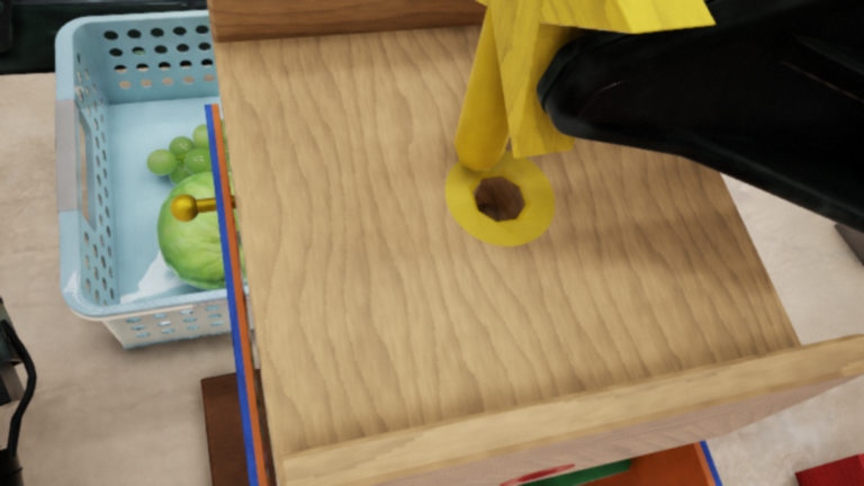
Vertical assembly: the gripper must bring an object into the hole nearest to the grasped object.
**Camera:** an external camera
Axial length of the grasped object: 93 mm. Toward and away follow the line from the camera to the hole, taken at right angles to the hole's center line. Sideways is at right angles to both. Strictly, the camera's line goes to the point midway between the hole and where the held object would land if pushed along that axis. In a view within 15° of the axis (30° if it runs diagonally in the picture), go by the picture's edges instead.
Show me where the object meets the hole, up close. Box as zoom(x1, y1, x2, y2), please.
zoom(350, 30, 600, 280)
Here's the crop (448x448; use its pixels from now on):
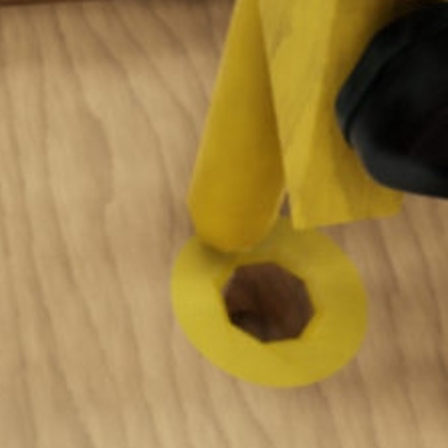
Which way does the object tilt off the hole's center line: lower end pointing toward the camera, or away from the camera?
Toward
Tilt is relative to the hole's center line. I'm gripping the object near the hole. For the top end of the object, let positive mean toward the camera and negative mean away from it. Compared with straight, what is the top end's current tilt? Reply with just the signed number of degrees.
-2
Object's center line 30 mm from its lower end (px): x=281, y=41
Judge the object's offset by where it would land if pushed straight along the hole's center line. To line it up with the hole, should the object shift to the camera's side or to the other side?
the camera's side
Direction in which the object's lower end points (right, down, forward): [-0.13, 0.51, 0.85]
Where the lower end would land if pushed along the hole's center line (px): x=221, y=238
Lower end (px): x=226, y=225
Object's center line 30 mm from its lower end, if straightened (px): x=293, y=56
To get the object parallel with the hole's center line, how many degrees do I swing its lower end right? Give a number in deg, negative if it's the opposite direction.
-3
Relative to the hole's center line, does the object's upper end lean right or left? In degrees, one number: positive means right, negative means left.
-3
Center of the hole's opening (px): x=270, y=296
